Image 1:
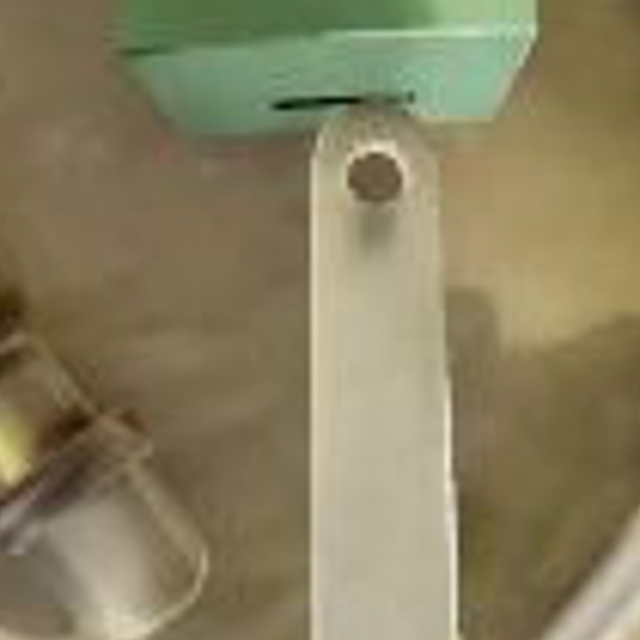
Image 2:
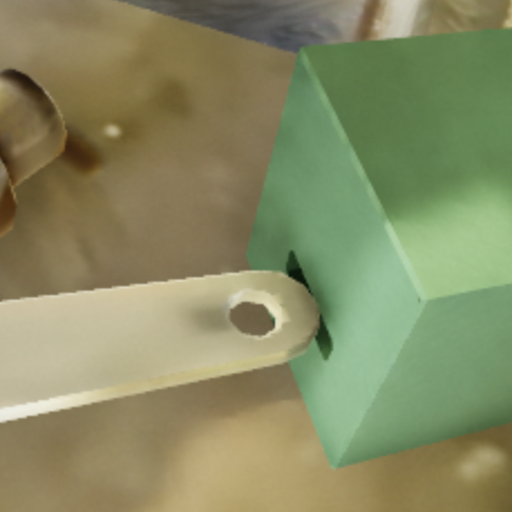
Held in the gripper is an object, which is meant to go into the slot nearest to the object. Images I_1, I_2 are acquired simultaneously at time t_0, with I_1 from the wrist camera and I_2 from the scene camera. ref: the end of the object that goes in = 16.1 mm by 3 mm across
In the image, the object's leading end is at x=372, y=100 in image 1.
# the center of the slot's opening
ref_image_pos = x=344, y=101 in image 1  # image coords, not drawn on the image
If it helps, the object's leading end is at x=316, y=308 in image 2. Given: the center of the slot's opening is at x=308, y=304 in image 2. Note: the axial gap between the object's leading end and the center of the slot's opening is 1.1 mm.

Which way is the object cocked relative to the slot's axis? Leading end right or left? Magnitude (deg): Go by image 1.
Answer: Right, 2 deg
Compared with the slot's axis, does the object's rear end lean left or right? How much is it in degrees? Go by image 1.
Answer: Left, 2 deg
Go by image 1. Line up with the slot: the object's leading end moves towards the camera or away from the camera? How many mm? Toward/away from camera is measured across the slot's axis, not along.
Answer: Away, 4.4 mm
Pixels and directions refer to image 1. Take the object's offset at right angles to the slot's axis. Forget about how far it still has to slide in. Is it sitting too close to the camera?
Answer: Yes
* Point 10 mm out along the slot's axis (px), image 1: x=348, y=176
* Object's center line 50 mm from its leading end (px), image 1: x=383, y=500
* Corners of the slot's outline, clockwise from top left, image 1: x=269, y=101, x=417, y=93, x=415, y=102, x=273, y=110
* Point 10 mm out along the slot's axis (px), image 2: x=247, y=316
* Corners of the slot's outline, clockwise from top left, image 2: x=291, y=246, x=334, y=345, x=325, y=364, x=285, y=267
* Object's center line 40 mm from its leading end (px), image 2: x=39, y=353
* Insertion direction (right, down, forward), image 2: [0.93, -0.19, 0.33]
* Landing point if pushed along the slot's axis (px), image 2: x=323, y=306
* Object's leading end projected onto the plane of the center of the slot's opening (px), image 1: x=371, y=91
